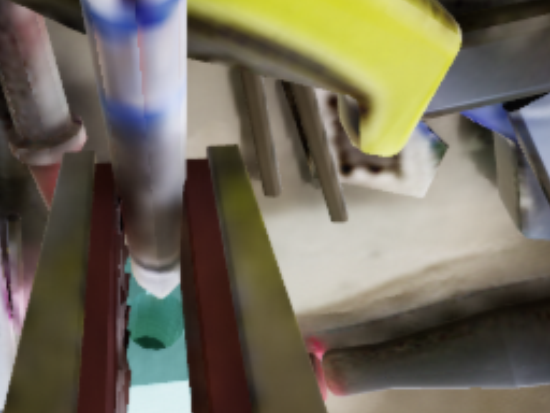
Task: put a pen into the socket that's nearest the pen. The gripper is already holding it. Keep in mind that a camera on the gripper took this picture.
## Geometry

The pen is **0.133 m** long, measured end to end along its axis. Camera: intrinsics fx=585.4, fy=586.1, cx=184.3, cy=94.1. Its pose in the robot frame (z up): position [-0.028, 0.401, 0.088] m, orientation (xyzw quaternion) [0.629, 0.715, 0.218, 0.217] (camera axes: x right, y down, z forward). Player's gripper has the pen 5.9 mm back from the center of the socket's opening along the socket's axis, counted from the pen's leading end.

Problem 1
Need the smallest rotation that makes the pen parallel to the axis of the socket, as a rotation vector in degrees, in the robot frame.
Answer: [-2, 1, -5]
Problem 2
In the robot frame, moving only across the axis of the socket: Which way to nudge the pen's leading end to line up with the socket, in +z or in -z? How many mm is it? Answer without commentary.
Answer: 2 mm +z
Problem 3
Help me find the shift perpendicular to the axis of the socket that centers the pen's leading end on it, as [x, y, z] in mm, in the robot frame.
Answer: [0.8, -0.3, 2.3]
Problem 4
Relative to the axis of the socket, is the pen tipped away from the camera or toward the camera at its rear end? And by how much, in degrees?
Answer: 1 deg away
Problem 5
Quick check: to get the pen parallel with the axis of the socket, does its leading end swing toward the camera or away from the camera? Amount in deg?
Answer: 1 deg away
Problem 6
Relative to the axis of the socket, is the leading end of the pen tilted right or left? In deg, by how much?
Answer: 6 deg right
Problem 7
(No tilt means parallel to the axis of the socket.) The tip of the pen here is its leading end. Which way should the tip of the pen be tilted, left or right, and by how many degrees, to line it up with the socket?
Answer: Left, 6 degrees
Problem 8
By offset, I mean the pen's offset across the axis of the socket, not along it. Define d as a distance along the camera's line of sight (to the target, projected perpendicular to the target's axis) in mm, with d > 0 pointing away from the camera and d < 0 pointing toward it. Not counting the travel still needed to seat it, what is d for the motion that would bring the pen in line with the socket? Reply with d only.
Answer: -3
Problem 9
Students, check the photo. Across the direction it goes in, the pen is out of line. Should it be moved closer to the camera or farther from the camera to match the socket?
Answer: Closer
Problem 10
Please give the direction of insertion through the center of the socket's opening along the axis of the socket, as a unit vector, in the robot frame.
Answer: [0.95, 0.00, -0.32]
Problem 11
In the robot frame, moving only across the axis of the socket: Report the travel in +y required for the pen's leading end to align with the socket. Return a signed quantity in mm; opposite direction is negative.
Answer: 0
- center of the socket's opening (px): [155, 319]
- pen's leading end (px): [161, 292]
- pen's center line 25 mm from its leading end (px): [155, 224]
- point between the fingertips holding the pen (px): [154, 225]
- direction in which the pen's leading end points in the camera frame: [0.00, 0.60, 0.80]
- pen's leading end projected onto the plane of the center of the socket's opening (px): [158, 303]
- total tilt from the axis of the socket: 6 deg
